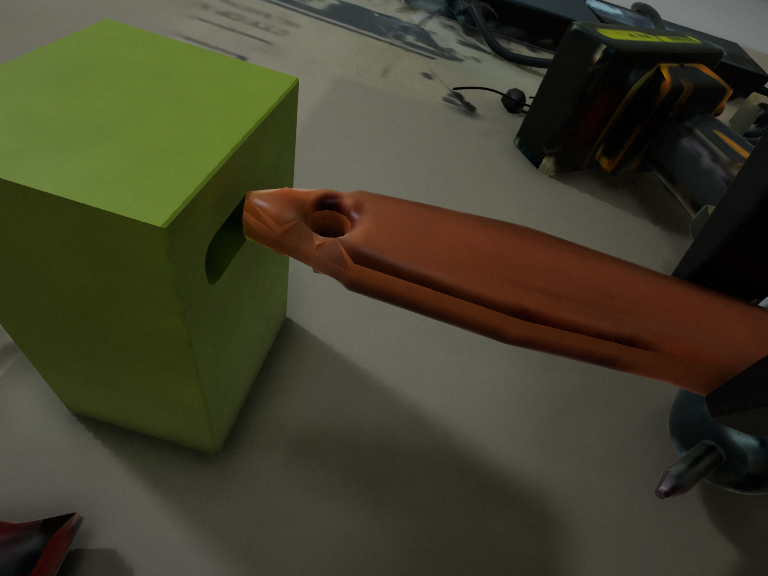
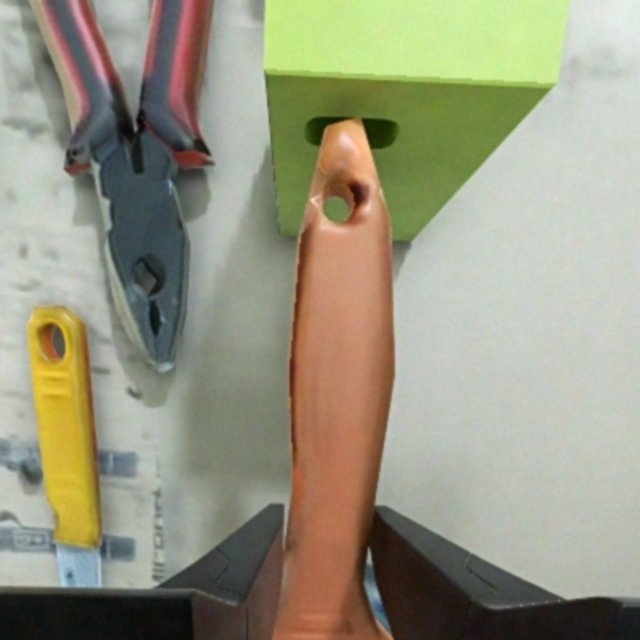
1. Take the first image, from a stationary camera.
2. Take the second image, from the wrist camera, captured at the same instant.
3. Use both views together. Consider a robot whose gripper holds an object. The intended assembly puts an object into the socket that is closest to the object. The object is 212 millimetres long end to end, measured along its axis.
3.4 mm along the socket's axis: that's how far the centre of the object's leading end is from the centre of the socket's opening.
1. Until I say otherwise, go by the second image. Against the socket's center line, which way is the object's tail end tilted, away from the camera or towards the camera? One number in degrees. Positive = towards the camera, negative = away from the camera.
+1

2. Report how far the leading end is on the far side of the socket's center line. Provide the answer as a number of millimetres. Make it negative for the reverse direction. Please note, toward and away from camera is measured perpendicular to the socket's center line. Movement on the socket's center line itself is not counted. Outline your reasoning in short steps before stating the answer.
The second image: leading end at (350, 121), socket at (351, 133)
The first image: leading end at (242, 204), socket at (232, 236)
Let g be the gap along the axis, d the offset away from the second image's camera, and s the offset to the right in the second image
s ≈ -0.4 mm
In the second image it looks -2.1 mm out along the axis: 0.89 g + 0.46 d = -2.1
In the first image it looks -6.4 mm across the axis (down is positive): 0.6 d - 0.8 s = -6.4
Solving: g = 3.4 mm, d = -11.2 mm
Answer: -11.2
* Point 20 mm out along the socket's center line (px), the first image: (322, 263)
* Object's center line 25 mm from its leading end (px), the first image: (367, 241)
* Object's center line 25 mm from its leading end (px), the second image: (343, 244)
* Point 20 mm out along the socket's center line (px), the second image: (345, 223)
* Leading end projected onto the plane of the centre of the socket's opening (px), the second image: (351, 103)
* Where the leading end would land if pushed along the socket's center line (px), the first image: (225, 199)
